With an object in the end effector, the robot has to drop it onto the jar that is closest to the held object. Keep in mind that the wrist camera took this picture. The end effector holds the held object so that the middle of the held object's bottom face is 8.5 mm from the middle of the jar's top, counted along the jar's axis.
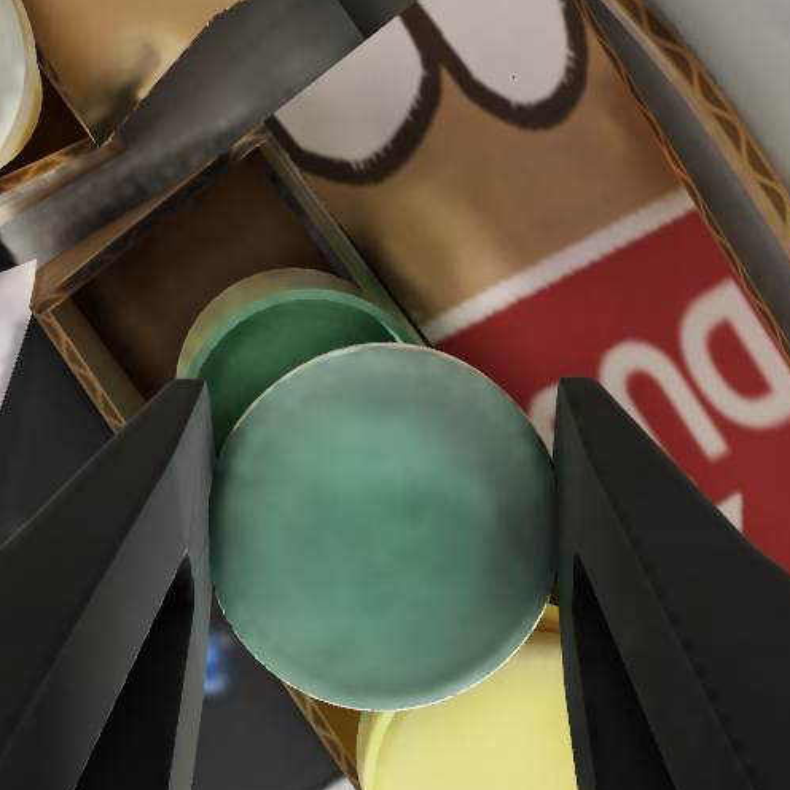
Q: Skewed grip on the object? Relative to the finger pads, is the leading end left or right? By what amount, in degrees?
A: 0°

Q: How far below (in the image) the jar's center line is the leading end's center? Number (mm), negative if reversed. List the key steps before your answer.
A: Leading end at (385, 511), jar at (310, 419)
Gap along the axis ≈ 8.5 mm
Pushed straight on, it lands at (373, 491)
Its miss has a component of 73.4 px down in the image
Scale that way ≈ 10.35 px/mm
Offset = 73.4 / 10.35 = 7.1 mm
Answer: 7.1

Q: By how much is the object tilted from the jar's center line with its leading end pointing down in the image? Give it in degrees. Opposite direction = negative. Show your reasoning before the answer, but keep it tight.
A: Leading end at (385, 511)
10 mm back along its center line: (384, 530)
If it were straight, that would be at (401, 539)
The difference has a component of 9.8 px up in the image
At about 11.96 px/mm, that's 9.8 / 11.96 = 0.8 mm
Its rear end leans asin(0.8 / 10) = 5° that way, so its leading end points down in the image
Answer: 5

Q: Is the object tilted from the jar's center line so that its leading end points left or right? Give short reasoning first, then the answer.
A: Leading end at (385, 511)
10 mm back along its center line: (384, 530)
If it were straight, that would be at (401, 539)
The difference has a component of 16.7 px left
At about 11.88 px/mm, that's 16.7 / 11.88 = 1.4 mm
Its rear end leans asin(1.4 / 10) = 8° that way, so its leading end points right
Answer: right

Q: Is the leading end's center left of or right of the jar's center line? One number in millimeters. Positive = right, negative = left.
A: 6.1

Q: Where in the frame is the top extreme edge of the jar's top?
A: (310, 287)

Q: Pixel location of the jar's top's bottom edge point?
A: (310, 551)

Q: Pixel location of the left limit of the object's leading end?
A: (215, 514)

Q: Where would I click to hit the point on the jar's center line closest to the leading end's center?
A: (318, 435)
